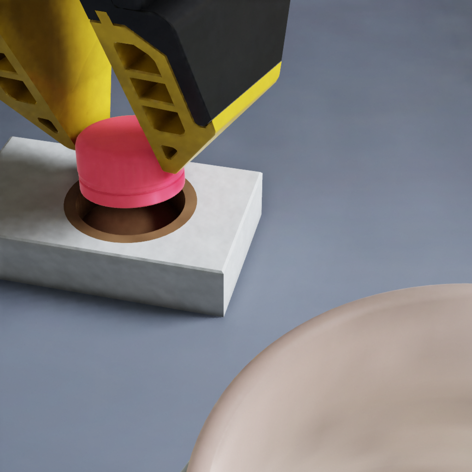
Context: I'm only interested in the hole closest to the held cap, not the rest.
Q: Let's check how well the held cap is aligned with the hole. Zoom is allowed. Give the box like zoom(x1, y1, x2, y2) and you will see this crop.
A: zoom(30, 60, 250, 280)
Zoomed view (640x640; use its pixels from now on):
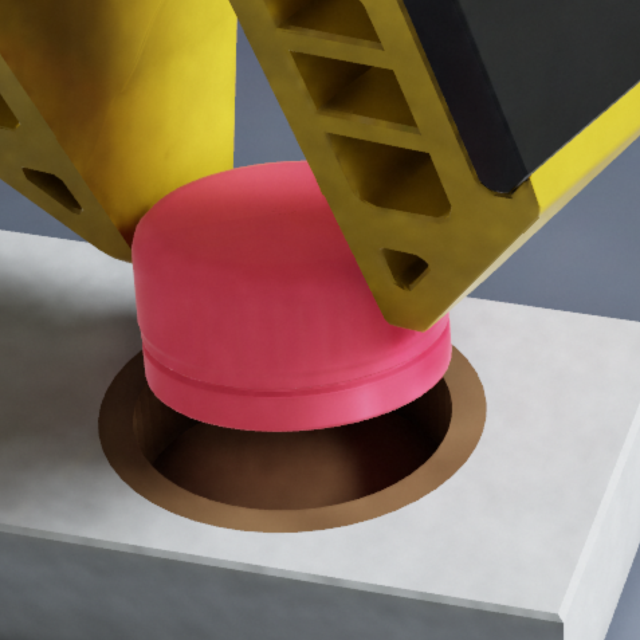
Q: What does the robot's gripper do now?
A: Tilt the held cap's top 10° toward the camera, pivoting on its leading end. Move the held cap 1.0 mm left and 4.3 mm toward the camera. Then push it straight in.
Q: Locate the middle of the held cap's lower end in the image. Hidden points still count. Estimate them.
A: (299, 363)
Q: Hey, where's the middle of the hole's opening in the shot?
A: (293, 411)
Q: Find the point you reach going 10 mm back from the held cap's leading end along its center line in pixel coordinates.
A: (291, 274)
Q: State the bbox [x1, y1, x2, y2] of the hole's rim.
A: [132, 319, 452, 510]
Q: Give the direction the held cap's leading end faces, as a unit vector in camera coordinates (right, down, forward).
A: [0.03, 0.88, 0.48]
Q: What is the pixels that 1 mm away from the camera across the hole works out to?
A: 5.9
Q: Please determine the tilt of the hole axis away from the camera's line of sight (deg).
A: 53
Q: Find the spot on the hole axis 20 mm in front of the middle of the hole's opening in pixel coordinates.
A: (281, 246)
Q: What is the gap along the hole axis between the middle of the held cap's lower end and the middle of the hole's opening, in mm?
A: 2.8
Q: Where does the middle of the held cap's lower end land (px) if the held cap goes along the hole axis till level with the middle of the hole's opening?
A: (300, 385)
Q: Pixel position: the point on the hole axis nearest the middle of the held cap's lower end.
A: (291, 388)
